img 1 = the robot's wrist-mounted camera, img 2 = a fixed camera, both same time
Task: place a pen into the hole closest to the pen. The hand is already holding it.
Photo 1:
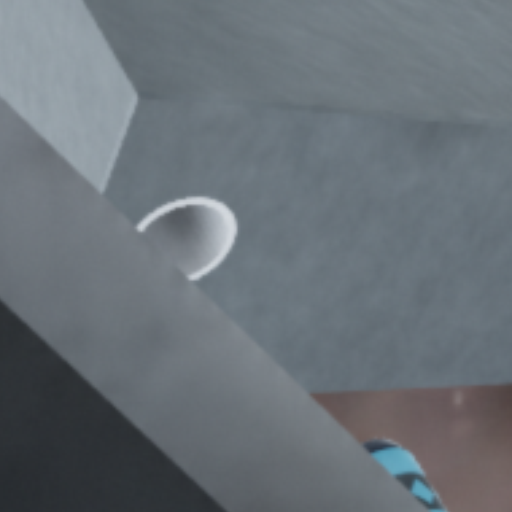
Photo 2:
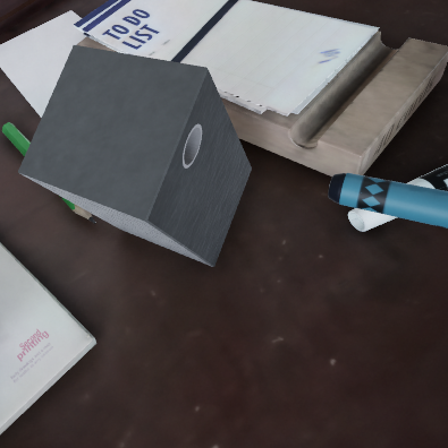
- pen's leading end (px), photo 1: (366, 456)
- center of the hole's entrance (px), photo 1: (181, 243)
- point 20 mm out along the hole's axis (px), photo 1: (255, 375)
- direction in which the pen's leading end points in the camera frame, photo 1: [-0.46, -0.71, 0.53]
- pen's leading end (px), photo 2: (329, 185)
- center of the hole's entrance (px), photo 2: (192, 146)
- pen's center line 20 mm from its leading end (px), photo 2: (433, 207)
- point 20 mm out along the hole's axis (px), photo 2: (270, 167)
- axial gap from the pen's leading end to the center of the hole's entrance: 32.7 mm
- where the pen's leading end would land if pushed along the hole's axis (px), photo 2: (198, 150)
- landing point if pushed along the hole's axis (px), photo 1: (237, 237)

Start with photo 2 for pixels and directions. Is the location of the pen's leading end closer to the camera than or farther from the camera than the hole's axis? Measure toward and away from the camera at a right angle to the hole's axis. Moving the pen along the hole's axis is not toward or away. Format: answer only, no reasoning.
farther

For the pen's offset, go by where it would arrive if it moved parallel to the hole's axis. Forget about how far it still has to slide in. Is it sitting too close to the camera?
No

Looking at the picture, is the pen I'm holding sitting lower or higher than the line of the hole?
lower

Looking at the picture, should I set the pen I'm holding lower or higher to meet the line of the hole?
higher

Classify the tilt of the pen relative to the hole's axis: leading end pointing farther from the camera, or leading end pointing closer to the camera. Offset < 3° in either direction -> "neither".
neither

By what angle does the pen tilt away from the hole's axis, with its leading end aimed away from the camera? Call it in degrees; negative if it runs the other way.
1

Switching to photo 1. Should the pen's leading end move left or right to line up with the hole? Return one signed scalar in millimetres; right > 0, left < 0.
-5.7

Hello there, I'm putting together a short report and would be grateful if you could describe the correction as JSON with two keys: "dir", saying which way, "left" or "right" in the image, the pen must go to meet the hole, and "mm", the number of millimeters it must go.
{"dir": "left", "mm": 5.7}
